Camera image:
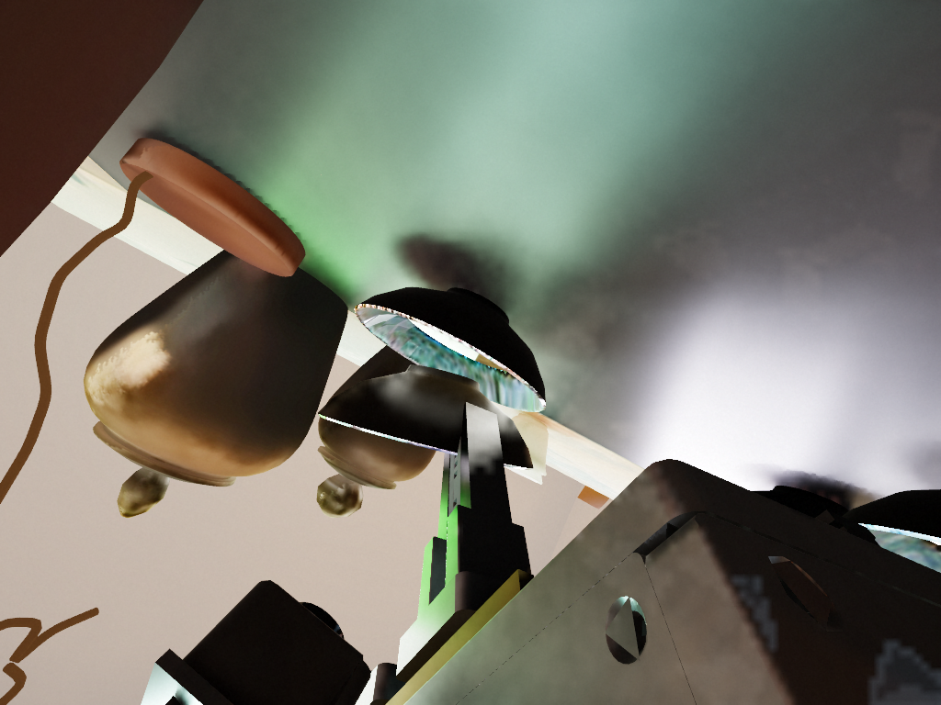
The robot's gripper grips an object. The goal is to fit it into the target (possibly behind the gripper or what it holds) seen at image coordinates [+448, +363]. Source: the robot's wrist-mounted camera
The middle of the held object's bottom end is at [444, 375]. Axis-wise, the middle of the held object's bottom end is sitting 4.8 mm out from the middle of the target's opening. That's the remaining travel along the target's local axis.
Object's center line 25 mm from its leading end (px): [428, 436]
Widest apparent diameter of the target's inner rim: 204 px
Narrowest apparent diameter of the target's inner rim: 39 px
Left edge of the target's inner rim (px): [358, 316]
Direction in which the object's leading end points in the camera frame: [0.25, -0.95, 0.17]
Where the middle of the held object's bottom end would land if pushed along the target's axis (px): [449, 364]

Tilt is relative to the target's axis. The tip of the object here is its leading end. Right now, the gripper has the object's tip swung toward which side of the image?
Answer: Left

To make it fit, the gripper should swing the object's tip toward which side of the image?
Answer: Right

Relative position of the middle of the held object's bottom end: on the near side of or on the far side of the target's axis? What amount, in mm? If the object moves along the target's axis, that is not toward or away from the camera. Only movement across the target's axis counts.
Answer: 0 mm

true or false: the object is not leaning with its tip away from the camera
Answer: true
